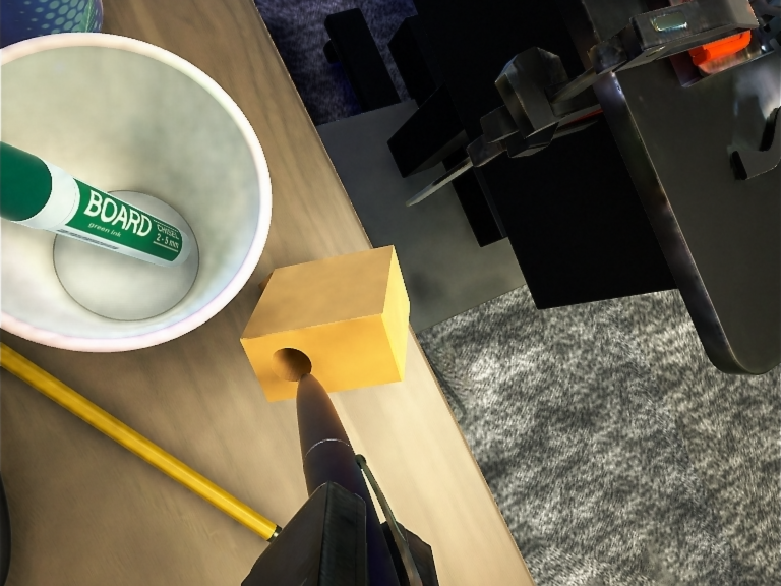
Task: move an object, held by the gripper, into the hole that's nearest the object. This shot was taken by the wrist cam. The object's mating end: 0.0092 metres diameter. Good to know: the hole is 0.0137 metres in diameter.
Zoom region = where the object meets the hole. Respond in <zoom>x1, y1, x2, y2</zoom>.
<zoom>240, 310, 400, 470</zoom>
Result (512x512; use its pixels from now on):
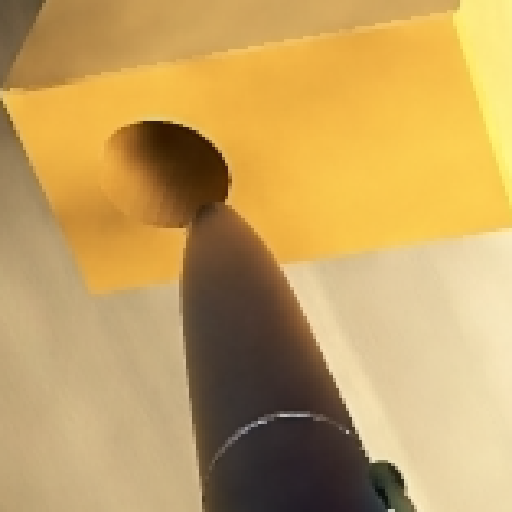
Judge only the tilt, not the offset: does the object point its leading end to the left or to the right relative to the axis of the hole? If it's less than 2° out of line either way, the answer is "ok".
Left
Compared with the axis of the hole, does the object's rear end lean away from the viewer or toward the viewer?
Toward
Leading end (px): (215, 228)
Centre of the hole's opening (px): (163, 175)
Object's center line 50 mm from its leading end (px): (260, 389)
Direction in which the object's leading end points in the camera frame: [-0.20, -0.09, 0.98]
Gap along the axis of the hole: 7.4 mm
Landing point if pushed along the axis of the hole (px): (229, 182)
